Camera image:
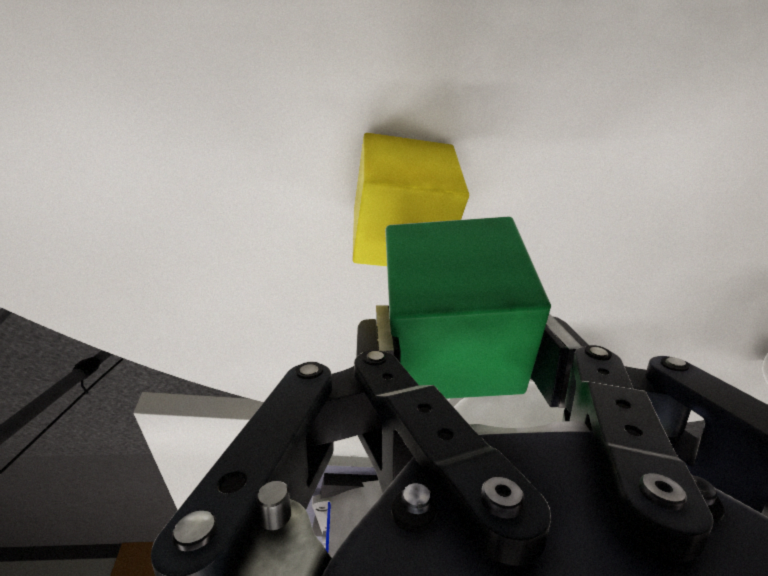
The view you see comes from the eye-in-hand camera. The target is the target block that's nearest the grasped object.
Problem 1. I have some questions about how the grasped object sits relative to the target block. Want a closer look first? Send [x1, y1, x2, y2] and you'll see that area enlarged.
[300, 150, 580, 430]
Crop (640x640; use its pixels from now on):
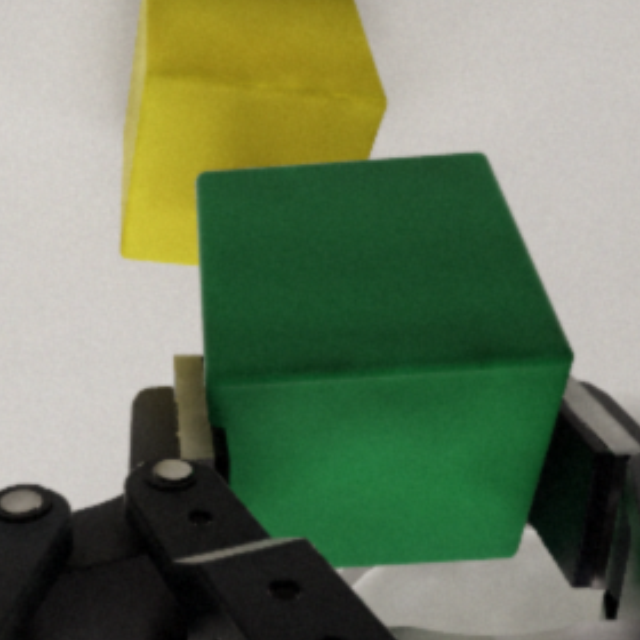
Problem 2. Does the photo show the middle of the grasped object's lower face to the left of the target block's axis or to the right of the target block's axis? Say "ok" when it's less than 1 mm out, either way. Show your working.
Leading end at [335, 267], target block at [246, 187]
Gap along the axis ≈ 30.1 mm
Pushed straight on, it lands at [315, 171]
Its miss has a component of 70.8 px to the right
Scale that way ≈ 4.76 px/mm
Offset = 70.8 / 4.76 = 14.9 mm
Final answer: Right
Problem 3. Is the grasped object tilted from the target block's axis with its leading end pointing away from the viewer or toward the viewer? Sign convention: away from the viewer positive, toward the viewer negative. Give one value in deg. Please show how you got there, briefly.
Leading end at [335, 267]
30 mm back along its center line: [359, 385]
If it were straight, that would be at [360, 388]
The difference has a component of 2.9 px toward the viewer
At about 3.9 px/mm, that's 2.9 / 3.9 = 0.7 mm
Its rear end leans asin(0.7 / 30) = 1° that way, so its leading end points away from the viewer
Final answer: 1
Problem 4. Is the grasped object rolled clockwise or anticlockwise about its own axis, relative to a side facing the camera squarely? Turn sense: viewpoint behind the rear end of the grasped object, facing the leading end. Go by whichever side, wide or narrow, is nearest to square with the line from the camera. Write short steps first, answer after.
Across its leading end, its midline runs from [203, 276] to [468, 258]
Square to the camera, that would run from [206, 294] to [469, 239]
So it's rolled about 11° clockwise
Final answer: Clockwise
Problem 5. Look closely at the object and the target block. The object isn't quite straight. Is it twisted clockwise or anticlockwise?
anticlockwise
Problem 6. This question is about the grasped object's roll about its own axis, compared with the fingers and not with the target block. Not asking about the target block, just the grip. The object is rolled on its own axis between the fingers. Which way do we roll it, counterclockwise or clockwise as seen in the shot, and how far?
Clockwise, 5°
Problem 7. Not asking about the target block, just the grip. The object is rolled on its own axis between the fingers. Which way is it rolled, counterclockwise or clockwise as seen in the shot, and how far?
Counterclockwise, 5°
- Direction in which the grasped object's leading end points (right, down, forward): [-0.03, -0.69, 0.73]
